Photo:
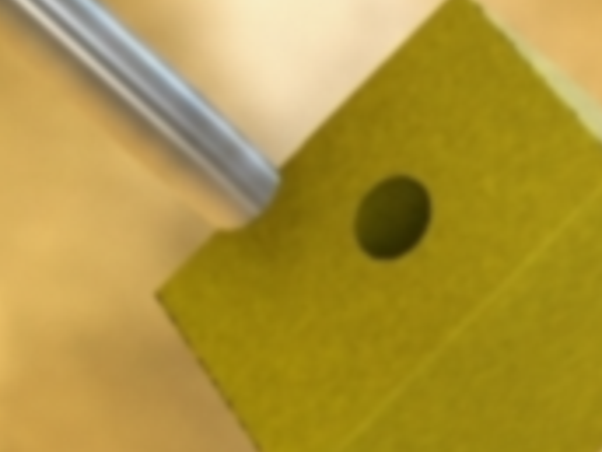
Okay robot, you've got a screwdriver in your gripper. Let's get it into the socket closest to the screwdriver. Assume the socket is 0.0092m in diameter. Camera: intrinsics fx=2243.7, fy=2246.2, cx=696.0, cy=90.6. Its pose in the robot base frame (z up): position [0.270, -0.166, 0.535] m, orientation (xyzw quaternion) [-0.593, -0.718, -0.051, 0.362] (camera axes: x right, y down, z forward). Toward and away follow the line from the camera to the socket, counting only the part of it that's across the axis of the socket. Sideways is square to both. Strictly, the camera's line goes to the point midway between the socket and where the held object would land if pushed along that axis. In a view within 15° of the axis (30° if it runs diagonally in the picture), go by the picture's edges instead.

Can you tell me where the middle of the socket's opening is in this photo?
x=392, y=217
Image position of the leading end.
x=244, y=194
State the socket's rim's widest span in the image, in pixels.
90
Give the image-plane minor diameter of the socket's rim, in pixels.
71
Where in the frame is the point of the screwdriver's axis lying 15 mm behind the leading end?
x=138, y=99
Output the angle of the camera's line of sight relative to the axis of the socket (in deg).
39
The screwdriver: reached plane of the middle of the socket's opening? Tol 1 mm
No
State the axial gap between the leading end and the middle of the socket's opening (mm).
25.5
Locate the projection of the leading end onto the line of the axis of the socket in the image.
x=244, y=121
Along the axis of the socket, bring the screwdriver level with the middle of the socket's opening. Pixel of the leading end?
x=394, y=285
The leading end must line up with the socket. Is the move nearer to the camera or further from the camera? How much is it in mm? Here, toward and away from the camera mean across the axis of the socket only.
4.9 mm further
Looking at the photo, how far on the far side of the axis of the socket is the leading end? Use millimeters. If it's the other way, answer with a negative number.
-4.9
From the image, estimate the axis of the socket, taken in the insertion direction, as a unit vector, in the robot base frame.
[-0.04, 0.87, -0.49]
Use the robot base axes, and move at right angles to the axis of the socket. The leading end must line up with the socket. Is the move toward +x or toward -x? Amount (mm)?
7.4 mm -x
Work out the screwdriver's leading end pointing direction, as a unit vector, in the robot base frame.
[0.19, 0.89, -0.42]
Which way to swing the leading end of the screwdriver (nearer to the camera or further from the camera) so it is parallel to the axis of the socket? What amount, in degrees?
11 deg further
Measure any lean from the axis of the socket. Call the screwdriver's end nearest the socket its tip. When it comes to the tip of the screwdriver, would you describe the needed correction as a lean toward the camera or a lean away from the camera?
Away
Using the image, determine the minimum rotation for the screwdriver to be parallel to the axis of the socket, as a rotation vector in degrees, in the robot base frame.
[-4, 6, 12]
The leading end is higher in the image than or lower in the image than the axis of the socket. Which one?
Lower
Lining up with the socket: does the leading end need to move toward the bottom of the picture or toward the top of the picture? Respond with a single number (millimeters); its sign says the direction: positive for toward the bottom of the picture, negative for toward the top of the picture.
-5.6
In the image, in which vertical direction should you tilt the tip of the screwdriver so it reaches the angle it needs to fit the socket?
Up
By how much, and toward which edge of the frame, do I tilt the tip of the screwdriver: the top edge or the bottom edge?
8° toward the top edge
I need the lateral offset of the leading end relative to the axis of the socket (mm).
7.4
